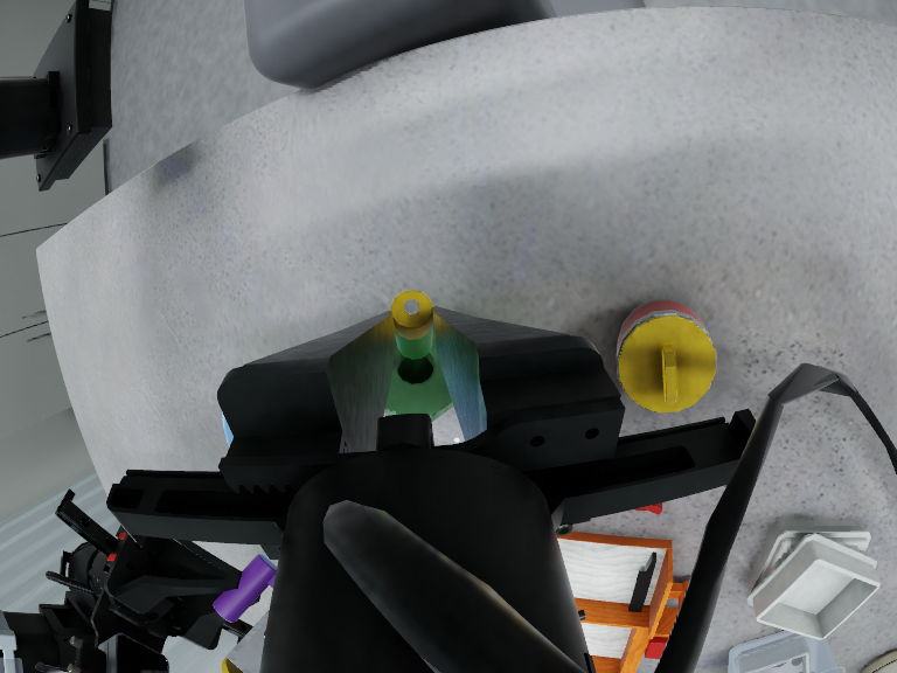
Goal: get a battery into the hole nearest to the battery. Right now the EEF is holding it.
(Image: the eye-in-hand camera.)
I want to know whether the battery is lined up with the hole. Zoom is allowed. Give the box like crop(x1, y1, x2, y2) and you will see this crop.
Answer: crop(360, 290, 480, 410)
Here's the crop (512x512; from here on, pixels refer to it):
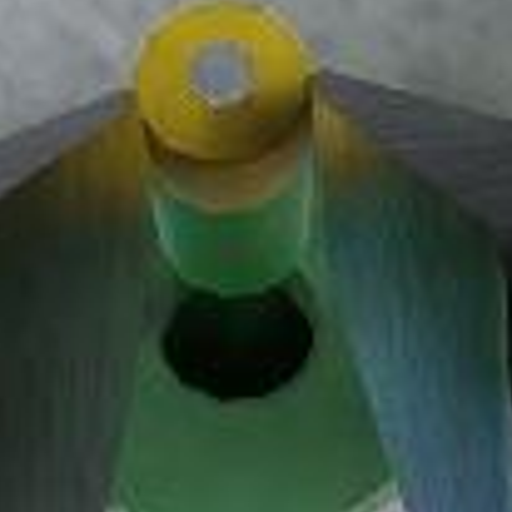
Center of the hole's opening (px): (235, 319)
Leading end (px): (234, 228)
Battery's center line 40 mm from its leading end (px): (222, 96)
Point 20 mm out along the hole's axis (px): (231, 274)
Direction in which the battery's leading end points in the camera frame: [-0.05, 0.32, 0.95]
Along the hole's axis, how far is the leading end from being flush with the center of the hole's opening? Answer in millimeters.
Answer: Unclear when looking along the axis: about 6 to 29 mm. A side view would help.
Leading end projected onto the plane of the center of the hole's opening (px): (237, 260)
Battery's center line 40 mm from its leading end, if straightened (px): (224, 101)
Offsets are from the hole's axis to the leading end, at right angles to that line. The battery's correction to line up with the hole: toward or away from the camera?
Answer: Toward
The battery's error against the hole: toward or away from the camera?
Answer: Away
